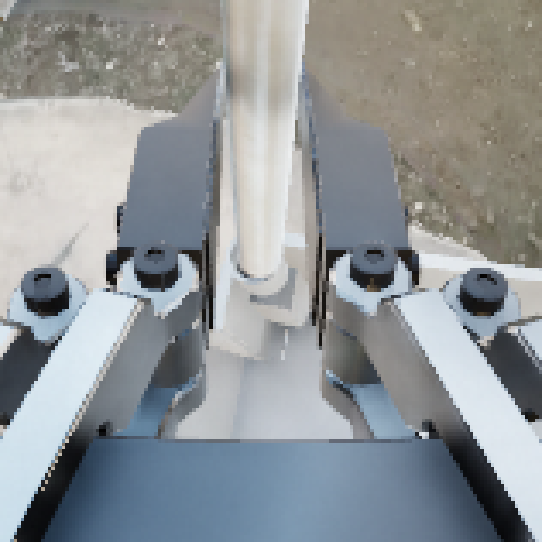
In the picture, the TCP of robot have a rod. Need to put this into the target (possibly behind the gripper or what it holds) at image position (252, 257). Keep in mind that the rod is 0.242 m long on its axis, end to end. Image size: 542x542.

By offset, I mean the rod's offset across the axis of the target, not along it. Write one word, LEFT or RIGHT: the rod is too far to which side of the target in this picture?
RIGHT
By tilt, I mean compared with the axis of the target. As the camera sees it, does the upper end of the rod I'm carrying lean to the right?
Yes
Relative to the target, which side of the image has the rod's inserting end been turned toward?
Left
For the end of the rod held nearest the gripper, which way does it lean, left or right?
right
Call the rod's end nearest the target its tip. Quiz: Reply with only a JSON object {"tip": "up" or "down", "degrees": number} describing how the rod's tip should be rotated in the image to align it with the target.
{"tip": "up", "degrees": 8}
